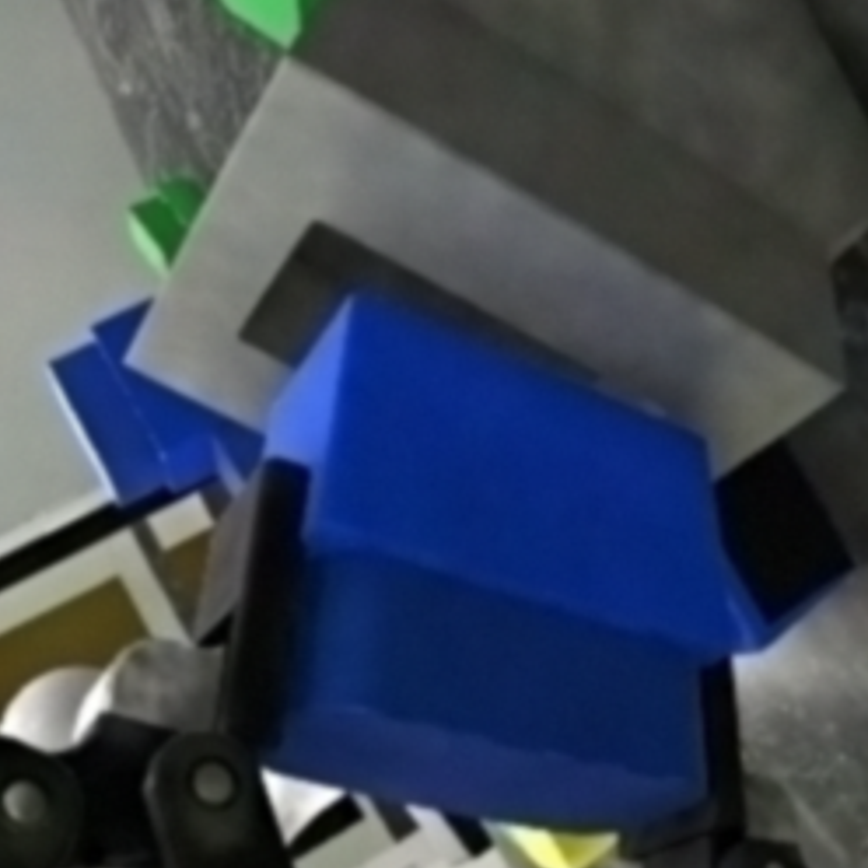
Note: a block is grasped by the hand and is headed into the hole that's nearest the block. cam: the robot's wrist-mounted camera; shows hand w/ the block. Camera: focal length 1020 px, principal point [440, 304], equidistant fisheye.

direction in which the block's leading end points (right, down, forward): [0.05, -0.70, 0.71]
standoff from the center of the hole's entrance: 6.8 mm
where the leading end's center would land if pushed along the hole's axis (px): [498, 393]
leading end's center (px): [492, 425]
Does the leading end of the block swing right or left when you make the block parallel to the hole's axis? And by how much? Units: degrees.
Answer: right, 7.2°
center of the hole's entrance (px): [449, 375]
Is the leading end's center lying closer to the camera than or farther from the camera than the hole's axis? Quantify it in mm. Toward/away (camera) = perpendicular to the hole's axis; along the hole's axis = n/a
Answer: farther, 2.0 mm
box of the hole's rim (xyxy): [234, 217, 669, 498]
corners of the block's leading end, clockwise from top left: [354, 287], [710, 438], [596, 529], [269, 409]
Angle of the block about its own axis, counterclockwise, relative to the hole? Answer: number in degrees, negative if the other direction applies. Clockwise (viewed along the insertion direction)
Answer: 0.8
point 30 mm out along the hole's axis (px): [413, 530]
